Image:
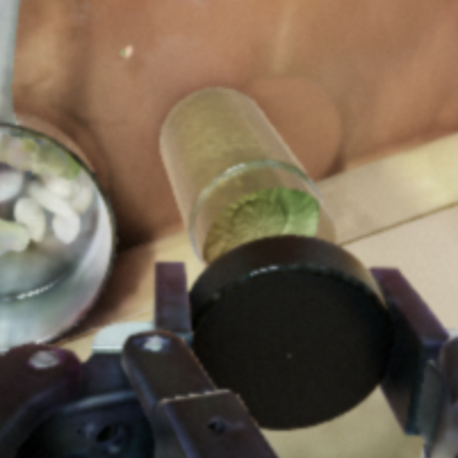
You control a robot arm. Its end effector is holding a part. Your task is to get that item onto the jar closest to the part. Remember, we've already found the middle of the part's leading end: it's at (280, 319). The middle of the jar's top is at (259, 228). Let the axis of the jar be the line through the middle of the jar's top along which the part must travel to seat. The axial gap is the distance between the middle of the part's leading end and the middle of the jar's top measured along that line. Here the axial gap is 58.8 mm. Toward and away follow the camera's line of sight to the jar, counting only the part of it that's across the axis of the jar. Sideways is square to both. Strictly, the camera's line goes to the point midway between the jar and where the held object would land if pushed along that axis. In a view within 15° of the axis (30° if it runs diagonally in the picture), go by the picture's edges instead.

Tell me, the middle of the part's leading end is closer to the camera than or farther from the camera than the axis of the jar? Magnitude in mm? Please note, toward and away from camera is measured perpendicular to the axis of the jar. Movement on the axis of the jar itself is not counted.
13 mm closer

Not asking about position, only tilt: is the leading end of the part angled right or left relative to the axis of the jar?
right

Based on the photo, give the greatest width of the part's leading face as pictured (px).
200

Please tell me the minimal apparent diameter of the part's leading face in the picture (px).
159

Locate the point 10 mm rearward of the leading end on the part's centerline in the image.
(287, 348)

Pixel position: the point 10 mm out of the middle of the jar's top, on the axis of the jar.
(267, 244)

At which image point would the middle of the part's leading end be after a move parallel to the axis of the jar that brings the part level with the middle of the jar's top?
(227, 203)
